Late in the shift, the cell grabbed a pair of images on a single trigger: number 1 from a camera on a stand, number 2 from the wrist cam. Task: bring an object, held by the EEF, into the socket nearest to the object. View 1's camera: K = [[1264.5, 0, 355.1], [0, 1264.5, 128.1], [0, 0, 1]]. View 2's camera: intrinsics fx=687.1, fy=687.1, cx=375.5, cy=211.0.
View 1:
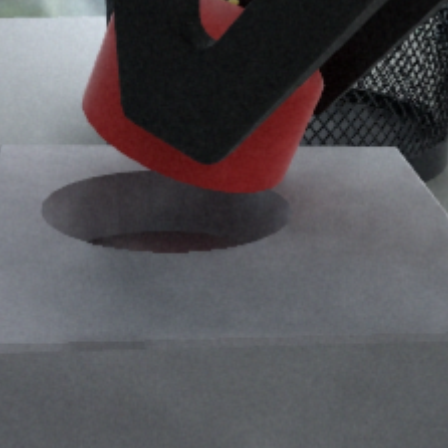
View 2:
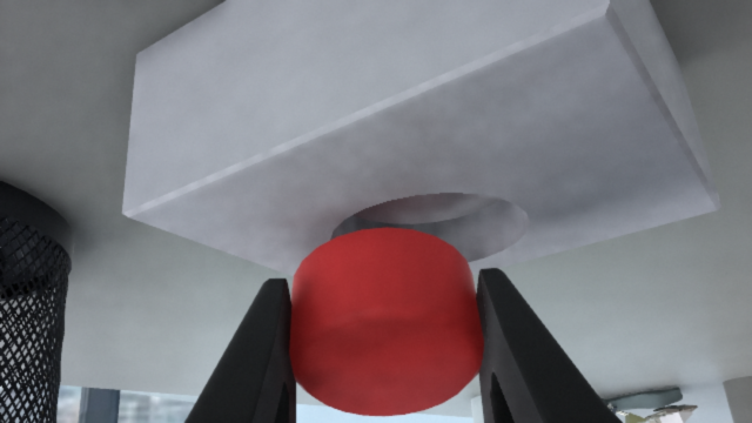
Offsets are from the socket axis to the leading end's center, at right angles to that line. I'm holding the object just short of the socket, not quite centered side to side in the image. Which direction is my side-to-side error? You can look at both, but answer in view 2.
Leftward.

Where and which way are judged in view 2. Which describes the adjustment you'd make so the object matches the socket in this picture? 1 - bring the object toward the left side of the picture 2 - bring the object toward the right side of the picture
2

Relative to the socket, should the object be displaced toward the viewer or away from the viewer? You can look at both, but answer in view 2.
Toward the viewer

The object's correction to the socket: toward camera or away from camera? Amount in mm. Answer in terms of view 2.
Toward camera, 1.8 mm.

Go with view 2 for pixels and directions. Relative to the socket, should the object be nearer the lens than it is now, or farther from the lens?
Nearer

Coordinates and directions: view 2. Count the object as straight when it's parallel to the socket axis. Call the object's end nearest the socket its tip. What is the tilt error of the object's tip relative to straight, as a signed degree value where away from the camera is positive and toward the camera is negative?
+21°

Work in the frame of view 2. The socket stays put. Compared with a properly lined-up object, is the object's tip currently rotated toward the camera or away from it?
The tip is rotated 21° away from the camera.

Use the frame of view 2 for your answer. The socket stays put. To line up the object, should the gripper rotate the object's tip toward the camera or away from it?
Rotate the tip 21° toward the camera.
